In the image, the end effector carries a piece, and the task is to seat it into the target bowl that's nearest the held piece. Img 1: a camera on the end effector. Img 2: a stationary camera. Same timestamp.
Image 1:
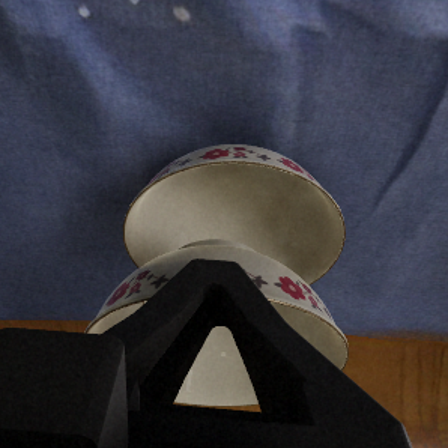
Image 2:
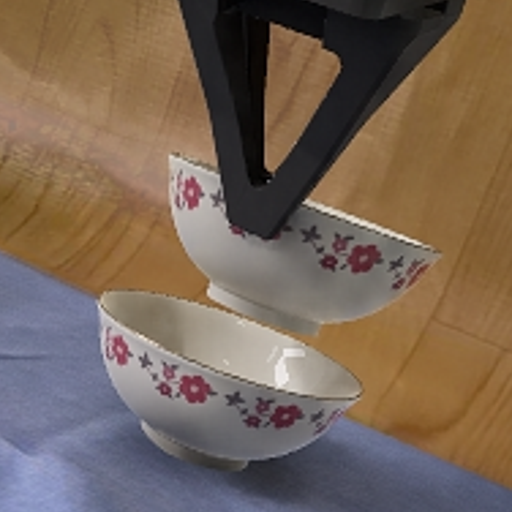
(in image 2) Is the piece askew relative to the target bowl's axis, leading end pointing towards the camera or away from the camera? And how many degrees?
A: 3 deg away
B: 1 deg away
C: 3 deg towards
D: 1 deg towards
C
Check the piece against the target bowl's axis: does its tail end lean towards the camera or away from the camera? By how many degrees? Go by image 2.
away, 3 deg
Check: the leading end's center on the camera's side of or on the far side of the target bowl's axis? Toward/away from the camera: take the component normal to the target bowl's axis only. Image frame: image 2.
camera's side
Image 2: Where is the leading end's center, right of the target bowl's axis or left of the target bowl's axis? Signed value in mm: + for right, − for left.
6.3
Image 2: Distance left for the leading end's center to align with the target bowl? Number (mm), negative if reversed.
6.3
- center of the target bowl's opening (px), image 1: (232,243)
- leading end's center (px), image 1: (216,267)
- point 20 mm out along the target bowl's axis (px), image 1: (232,284)
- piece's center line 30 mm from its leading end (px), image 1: (214,339)
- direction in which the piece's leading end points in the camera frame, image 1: [0.03, -0.74, 0.67]
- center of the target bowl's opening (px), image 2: (231,341)
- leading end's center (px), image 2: (262,313)
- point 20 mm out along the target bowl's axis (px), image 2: (252,283)
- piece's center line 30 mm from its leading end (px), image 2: (296,225)
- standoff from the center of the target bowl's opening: 12.2 mm
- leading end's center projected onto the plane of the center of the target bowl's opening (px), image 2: (249,348)
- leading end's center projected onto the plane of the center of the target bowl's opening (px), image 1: (217,243)
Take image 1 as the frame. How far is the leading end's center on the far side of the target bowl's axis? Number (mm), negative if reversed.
0.3
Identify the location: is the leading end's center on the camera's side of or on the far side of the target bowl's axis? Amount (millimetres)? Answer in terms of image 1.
far side, 0.3 mm
